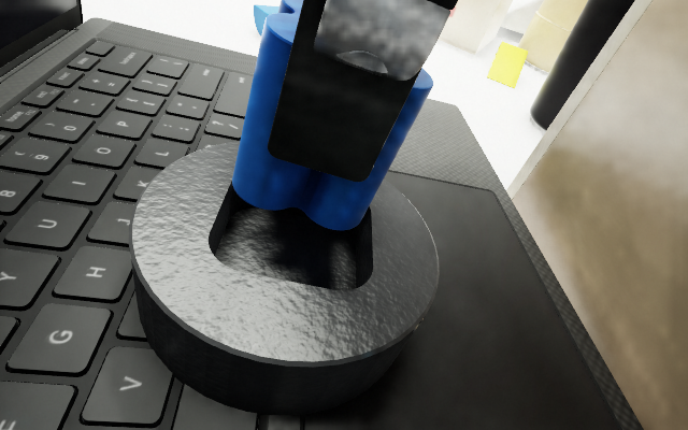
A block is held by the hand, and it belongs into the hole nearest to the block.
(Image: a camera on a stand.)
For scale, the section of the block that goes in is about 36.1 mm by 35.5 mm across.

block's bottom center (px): (303, 178)
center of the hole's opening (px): (298, 221)
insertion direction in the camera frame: [-0.26, 0.73, 0.64]
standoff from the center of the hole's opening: 4 mm
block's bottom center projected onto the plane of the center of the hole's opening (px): (301, 188)
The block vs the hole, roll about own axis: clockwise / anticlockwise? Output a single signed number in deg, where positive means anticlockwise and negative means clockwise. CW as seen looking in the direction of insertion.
-1.3
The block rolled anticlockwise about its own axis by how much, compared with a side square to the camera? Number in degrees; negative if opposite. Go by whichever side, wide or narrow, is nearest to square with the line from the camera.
3.7
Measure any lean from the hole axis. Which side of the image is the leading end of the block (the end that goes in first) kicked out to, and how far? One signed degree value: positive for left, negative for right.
4.6°
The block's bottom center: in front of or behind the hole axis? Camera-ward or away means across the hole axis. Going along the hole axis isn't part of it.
behind
